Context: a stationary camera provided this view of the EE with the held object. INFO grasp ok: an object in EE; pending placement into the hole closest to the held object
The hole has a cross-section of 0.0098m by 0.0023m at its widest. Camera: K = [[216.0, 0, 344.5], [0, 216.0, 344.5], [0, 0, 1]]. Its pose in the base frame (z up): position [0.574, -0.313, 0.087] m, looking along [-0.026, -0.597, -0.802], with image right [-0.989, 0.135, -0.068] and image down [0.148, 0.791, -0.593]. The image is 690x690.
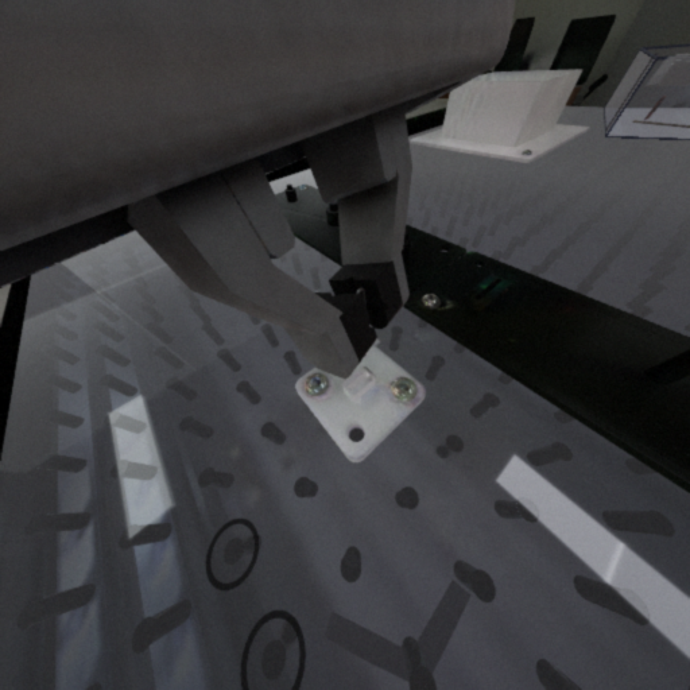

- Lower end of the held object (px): (360, 360)
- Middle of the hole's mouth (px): (359, 380)
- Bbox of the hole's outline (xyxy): [347, 370, 370, 390]
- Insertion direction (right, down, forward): [0.07, 0.59, 0.80]
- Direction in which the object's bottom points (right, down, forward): [0.07, 0.60, 0.80]
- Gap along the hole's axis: 3.7 mm
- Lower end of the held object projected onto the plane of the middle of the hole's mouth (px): (360, 365)
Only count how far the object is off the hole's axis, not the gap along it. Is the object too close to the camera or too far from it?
Too far
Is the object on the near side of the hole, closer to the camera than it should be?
No
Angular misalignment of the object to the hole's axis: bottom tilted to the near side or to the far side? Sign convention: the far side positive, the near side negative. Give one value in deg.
0
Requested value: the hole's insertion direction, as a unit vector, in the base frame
[0.00, 0.00, -1.00]
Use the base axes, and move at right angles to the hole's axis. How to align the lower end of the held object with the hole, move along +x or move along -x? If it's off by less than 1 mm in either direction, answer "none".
+x
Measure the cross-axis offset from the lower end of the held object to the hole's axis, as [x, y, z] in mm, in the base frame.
[1.9, 6.4, 0.0]
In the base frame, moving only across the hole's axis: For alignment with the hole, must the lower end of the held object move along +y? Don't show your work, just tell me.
Yes
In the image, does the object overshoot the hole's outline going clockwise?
No.
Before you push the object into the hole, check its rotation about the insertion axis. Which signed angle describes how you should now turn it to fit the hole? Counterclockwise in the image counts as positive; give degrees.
-22°
